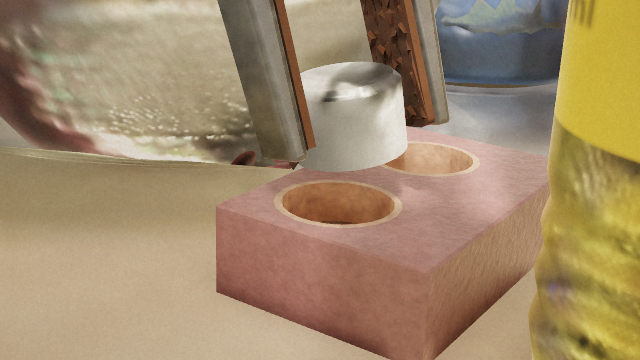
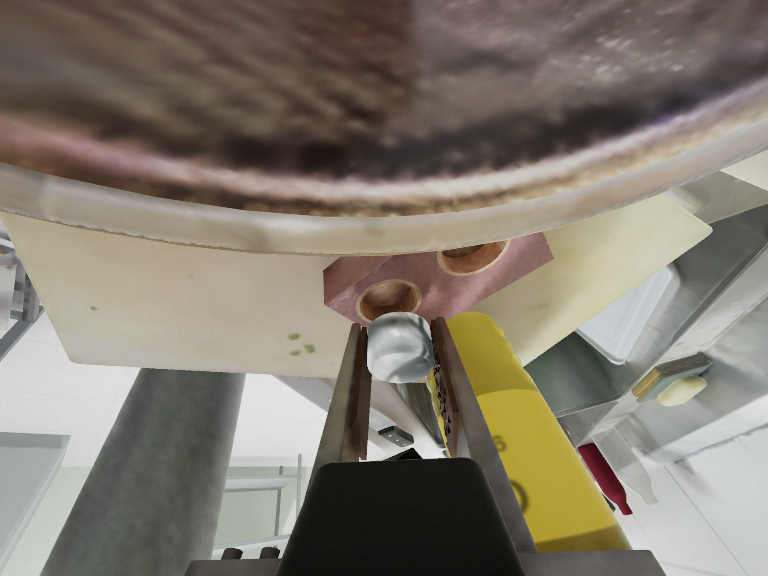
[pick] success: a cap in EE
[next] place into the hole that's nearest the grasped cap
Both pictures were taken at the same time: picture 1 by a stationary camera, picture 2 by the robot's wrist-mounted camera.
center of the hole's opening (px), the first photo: (338, 202)
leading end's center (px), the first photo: (350, 149)
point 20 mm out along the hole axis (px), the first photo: (341, 131)
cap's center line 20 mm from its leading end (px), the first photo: (341, 75)
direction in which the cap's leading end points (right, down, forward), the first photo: [0.12, 0.92, 0.38]
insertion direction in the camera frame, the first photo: [-0.04, 0.94, 0.34]
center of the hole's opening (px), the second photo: (389, 303)
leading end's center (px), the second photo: (398, 331)
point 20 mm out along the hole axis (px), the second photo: (397, 335)
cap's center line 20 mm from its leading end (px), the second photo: (401, 369)
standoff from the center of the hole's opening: 16 mm
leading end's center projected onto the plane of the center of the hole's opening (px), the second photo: (392, 307)
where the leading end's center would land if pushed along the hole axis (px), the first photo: (347, 205)

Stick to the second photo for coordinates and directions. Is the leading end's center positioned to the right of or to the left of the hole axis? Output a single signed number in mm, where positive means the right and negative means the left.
1

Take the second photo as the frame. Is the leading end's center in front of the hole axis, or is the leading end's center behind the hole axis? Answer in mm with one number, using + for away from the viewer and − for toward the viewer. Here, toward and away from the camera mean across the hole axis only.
3

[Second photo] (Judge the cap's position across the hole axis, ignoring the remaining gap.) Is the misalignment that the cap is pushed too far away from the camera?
Yes

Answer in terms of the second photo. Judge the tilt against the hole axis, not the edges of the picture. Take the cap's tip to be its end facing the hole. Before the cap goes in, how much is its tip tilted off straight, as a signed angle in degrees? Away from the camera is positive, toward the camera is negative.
+2°

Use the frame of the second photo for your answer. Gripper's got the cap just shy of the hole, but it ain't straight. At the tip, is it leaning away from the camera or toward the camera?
Away

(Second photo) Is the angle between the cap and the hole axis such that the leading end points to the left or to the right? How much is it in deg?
right, 9 degrees
